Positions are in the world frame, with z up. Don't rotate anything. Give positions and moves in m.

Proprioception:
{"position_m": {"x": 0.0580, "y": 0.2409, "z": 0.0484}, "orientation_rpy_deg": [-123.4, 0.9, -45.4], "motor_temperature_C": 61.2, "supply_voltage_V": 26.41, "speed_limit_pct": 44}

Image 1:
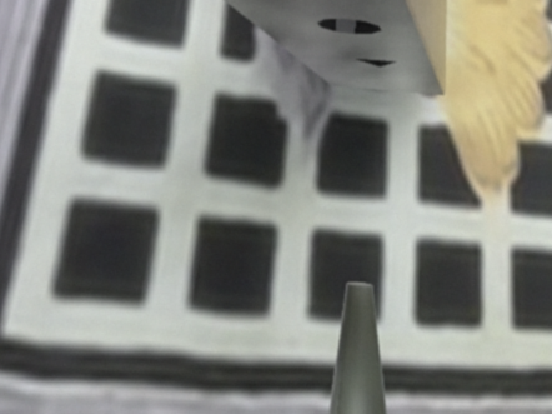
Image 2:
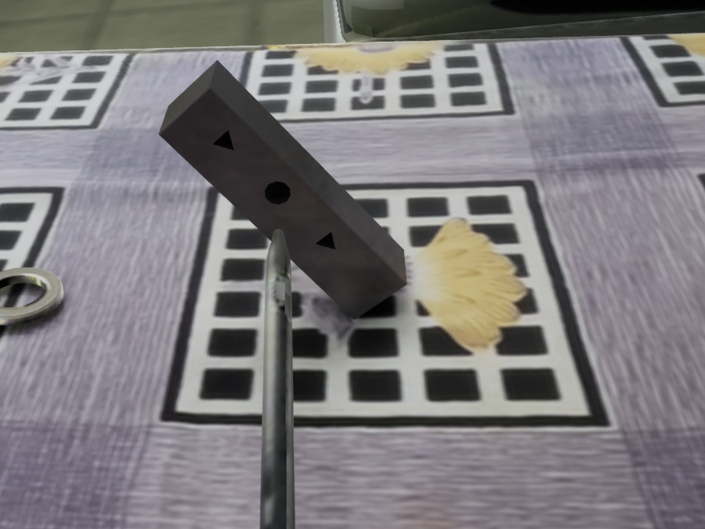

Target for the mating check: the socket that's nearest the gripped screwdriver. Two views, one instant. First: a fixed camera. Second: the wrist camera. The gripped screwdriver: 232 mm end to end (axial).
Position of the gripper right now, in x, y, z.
{"x": 0.0580, "y": 0.2409, "z": 0.0484}
